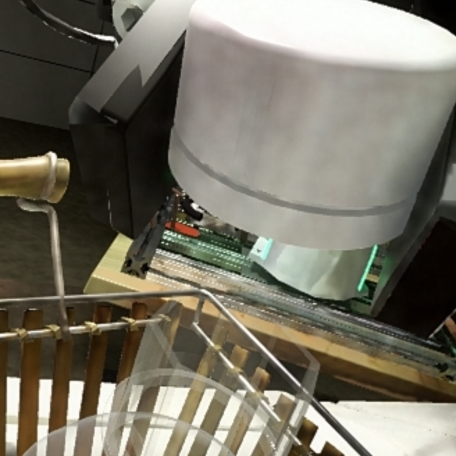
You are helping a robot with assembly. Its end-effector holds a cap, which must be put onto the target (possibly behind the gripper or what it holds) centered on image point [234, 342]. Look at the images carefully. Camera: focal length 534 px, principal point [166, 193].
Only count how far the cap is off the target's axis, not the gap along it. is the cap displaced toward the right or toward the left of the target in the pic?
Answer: toward the left
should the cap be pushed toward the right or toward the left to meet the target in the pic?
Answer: toward the right
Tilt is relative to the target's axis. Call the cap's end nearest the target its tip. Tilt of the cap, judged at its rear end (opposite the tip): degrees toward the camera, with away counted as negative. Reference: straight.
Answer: 16.6°
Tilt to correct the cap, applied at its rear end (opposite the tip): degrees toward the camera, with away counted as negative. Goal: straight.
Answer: -16.6°
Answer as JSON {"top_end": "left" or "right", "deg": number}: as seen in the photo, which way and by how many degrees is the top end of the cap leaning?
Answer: {"top_end": "left", "deg": 4.8}
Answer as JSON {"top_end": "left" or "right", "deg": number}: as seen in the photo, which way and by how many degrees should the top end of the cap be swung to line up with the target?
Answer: {"top_end": "right", "deg": 4.8}
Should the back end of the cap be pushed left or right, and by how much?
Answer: Right, 4.8°
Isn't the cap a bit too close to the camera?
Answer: Yes
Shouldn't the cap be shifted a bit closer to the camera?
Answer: No
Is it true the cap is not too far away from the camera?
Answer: Yes
